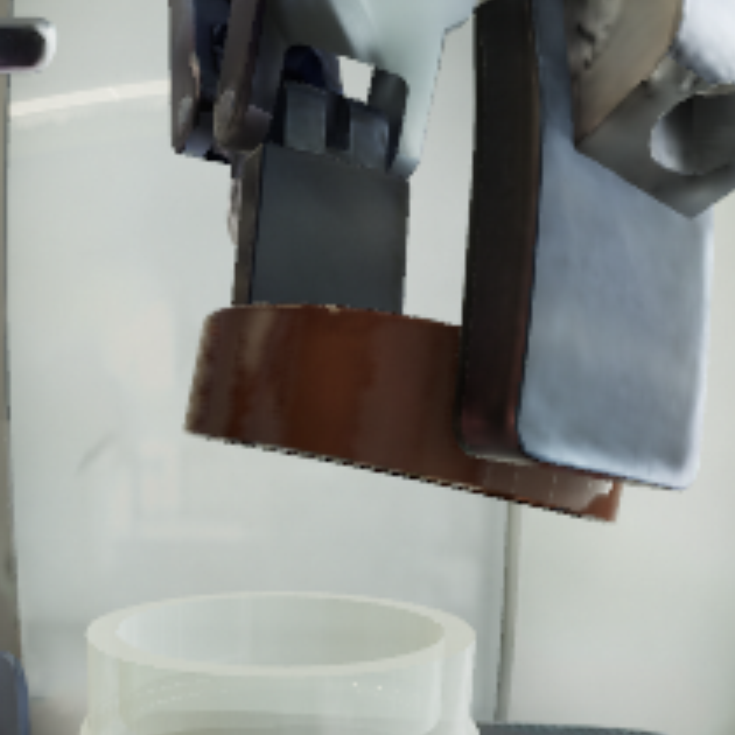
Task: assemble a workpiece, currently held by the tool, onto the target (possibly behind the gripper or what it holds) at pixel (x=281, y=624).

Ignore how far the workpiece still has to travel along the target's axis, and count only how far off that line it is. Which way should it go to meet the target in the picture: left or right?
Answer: Left

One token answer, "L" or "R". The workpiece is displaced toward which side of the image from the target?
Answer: R

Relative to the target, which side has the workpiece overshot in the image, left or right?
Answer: Right

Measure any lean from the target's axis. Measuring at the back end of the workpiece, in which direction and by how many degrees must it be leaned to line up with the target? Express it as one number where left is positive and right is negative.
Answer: +11°

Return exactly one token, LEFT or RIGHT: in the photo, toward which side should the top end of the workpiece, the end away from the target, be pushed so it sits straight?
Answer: LEFT

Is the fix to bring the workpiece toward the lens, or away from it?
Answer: Toward the lens, 6.5 mm.
